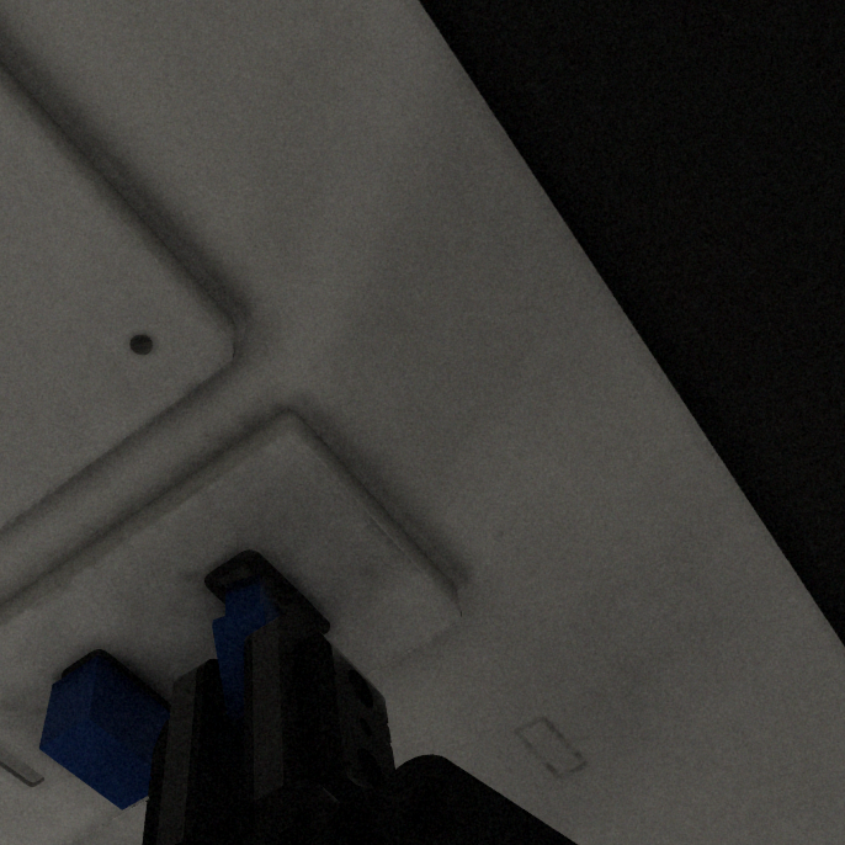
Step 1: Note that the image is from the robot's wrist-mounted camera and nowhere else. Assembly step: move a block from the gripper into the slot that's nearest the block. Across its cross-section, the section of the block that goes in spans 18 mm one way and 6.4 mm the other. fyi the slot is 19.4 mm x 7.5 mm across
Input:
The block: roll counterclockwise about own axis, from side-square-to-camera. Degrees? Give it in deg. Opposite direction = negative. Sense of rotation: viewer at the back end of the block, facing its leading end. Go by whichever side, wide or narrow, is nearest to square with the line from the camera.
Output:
24

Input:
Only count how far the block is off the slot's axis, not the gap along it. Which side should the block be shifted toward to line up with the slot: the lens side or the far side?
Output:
the lens side

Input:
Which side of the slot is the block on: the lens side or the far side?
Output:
the far side

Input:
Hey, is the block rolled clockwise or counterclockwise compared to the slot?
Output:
Clockwise

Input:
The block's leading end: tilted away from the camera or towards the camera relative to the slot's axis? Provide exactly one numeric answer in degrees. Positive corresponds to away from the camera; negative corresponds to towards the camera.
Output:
0

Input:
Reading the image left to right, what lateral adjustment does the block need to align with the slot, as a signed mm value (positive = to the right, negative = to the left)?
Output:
+0.8 mm

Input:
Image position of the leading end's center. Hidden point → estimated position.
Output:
(264, 614)

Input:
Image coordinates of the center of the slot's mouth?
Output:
(268, 604)

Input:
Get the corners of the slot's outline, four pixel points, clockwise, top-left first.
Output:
(216, 581), (250, 559), (319, 626), (285, 646)

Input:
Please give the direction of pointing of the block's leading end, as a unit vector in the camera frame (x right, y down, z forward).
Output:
[-0.03, -0.59, 0.80]

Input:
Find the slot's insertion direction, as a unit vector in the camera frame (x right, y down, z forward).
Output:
[-0.03, -0.59, 0.81]

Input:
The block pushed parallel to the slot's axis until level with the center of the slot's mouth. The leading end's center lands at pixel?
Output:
(264, 613)
